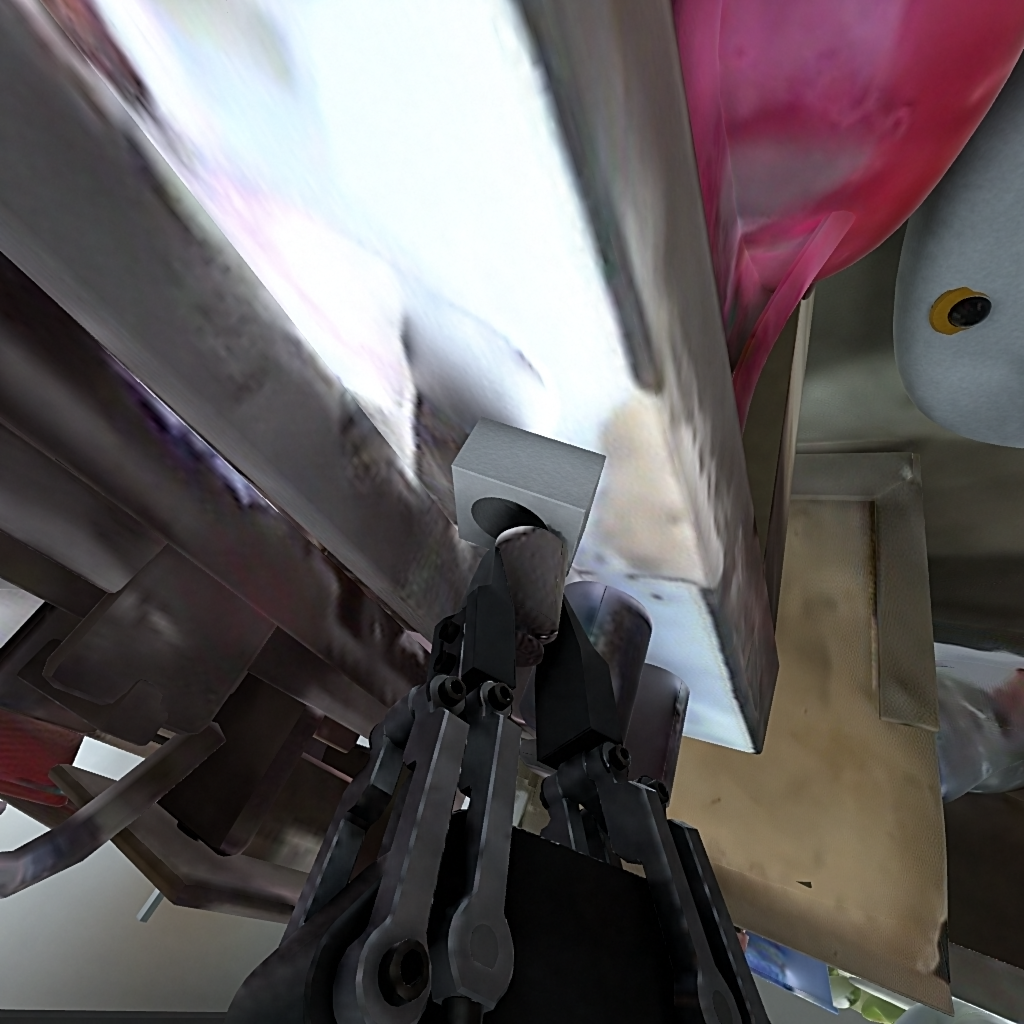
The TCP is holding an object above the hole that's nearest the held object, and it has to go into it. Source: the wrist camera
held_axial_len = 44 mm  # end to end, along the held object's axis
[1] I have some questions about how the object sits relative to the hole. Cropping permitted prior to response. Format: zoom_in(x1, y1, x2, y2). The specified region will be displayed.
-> zoom_in(420, 460, 640, 680)
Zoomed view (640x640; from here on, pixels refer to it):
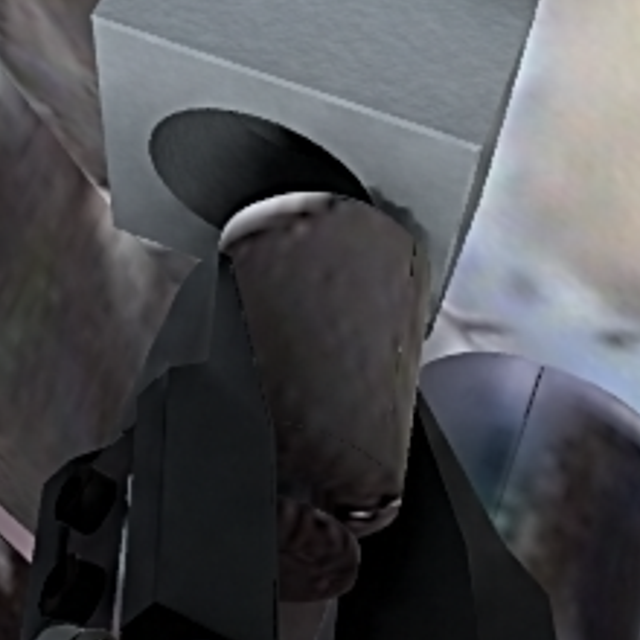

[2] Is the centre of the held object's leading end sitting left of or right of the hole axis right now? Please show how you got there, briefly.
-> Leading end at [328, 248], hole at [261, 187]
Gap along the axis ≈ 4.7 mm
Pushed straight in, it lands at [341, 218]
Its miss has a component of 85.9 px right
Scale that way ≈ 7.9 px/mm
Offset = 85.9 / 7.9 = 10.9 mm
So: Right

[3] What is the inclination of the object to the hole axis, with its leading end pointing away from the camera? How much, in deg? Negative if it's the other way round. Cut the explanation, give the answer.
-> +9

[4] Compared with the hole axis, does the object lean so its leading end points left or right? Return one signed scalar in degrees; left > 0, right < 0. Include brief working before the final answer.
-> Leading end at [328, 248]
30 mm back along its center line: [283, 457]
If it were straight, that would be at [236, 459]
The difference has a component of 39.9 px right
At about 8.96 px/mm, that's 39.9 / 8.96 = 4.5 mm
Its back end leans asin(4.5 / 30) = 9° that way, so its leading end points left
So: +9
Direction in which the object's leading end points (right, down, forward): [0.19, -0.72, 0.66]
